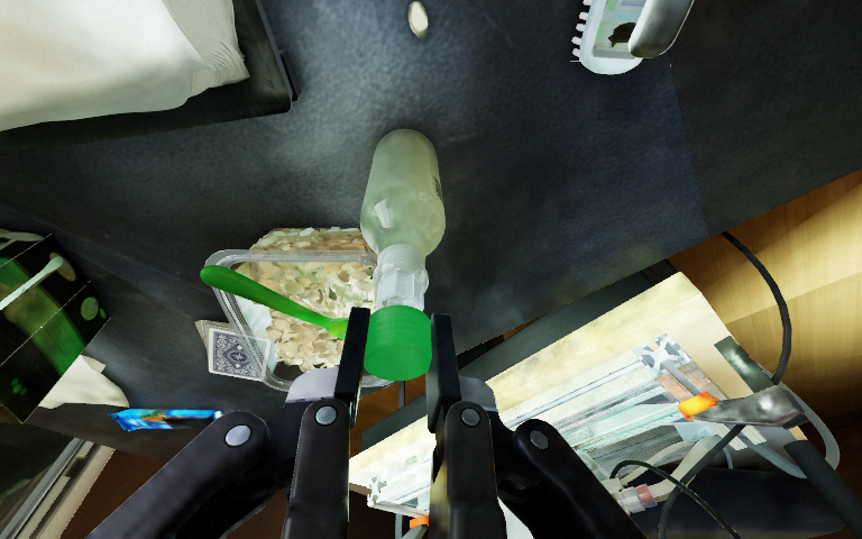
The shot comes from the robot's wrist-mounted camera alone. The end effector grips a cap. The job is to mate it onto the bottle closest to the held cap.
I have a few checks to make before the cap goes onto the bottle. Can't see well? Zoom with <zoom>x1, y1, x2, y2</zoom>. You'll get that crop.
<zoom>350, 260, 470, 380</zoom>
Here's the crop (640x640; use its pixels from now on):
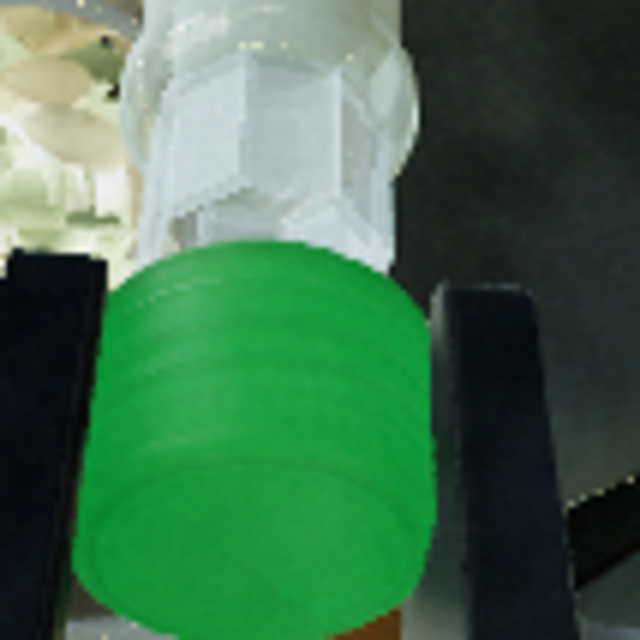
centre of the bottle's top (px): (262, 268)
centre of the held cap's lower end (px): (258, 341)
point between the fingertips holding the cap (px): (262, 373)
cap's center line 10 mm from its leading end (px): (256, 456)
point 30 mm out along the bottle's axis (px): (248, 612)
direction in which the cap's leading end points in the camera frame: [-0.05, -0.67, 0.74]
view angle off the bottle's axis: 47 degrees
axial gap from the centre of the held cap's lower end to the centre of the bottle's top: 9 mm
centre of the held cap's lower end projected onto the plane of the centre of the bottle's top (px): (262, 253)
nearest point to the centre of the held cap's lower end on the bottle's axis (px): (259, 356)
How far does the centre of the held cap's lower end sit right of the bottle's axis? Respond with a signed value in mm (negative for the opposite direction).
0
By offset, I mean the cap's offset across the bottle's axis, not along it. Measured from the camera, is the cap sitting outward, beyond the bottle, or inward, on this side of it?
Inward
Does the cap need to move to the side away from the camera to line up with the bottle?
Yes
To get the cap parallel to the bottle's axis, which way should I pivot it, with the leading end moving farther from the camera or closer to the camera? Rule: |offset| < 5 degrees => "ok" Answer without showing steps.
ok
